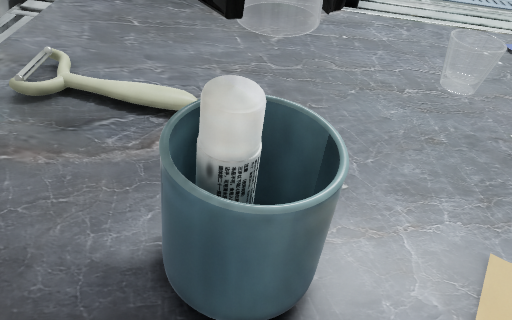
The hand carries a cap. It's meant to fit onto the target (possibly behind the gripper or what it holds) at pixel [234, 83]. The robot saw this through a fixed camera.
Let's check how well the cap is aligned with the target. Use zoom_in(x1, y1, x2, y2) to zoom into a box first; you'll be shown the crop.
zoom_in(180, 0, 380, 200)
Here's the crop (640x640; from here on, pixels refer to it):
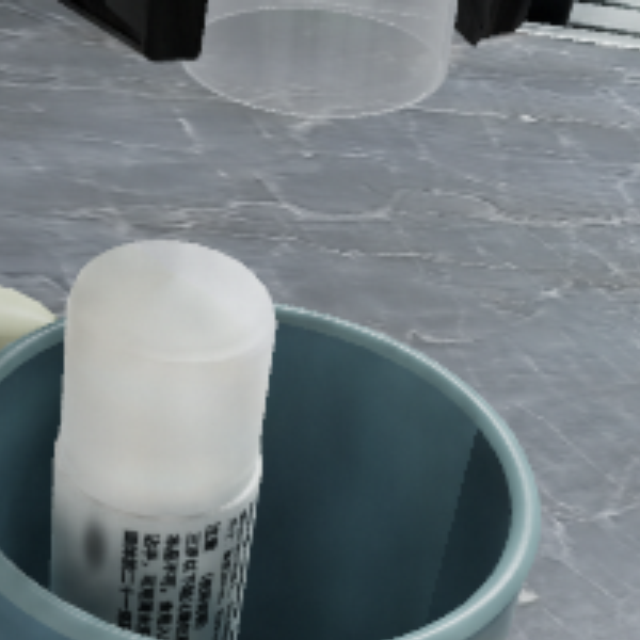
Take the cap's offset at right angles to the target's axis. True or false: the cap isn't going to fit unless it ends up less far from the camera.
False
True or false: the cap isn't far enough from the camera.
True
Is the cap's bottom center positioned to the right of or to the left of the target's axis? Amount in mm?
12 mm right
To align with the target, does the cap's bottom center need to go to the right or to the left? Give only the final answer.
Left
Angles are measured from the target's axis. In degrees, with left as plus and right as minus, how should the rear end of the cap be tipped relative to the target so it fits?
-3°
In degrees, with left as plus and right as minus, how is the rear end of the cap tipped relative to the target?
+3°
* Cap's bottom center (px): [312, 58]
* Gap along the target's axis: 27 mm
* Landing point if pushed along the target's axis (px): [276, 302]
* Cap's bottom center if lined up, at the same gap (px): [195, 24]
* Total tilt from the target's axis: 4 deg
